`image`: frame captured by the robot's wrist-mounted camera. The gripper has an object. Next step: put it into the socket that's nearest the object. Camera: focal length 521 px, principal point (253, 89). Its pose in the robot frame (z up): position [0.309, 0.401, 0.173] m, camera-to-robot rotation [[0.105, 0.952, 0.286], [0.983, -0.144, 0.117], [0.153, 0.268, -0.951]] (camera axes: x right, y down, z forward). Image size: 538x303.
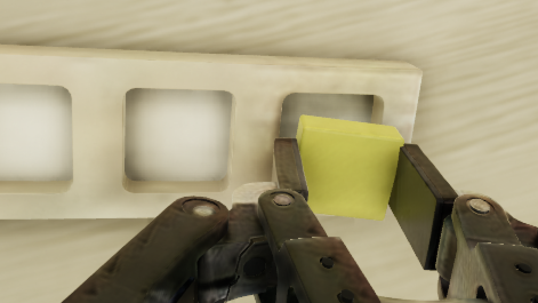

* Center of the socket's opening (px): (329, 144)
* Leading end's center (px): (339, 160)
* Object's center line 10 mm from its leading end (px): (345, 174)
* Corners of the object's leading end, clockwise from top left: (299, 113), (395, 125), (375, 204), (284, 193)
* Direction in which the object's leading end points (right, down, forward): [-0.03, -0.32, 0.95]

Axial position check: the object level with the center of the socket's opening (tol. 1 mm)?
No
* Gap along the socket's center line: 0.0058 m
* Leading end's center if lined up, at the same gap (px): (334, 151)
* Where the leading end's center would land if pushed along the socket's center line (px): (333, 153)
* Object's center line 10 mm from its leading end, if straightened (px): (349, 173)

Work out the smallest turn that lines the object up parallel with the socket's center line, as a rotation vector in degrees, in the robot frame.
[-7, -2, 0]

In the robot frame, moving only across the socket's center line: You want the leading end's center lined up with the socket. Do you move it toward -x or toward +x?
-x

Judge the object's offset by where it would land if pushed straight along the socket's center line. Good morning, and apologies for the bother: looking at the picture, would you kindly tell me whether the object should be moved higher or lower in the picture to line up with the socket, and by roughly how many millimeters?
Higher, by 3.4 mm

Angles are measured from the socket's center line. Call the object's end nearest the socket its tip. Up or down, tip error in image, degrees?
Up 3.2°

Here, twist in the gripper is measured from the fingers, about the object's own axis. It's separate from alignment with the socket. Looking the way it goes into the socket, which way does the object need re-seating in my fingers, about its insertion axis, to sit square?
Counterclockwise

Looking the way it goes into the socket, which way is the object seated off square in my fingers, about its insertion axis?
Clockwise

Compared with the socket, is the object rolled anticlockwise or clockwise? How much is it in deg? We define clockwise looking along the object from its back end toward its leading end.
Clockwise, 3.7 degrees

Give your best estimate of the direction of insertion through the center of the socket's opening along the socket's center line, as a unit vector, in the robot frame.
[0.00, 0.00, -1.00]

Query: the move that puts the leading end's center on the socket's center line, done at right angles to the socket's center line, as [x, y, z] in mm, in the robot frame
[-3.6, -1.4, 0.0]

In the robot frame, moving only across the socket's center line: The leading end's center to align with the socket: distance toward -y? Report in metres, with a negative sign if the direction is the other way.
+0.0014
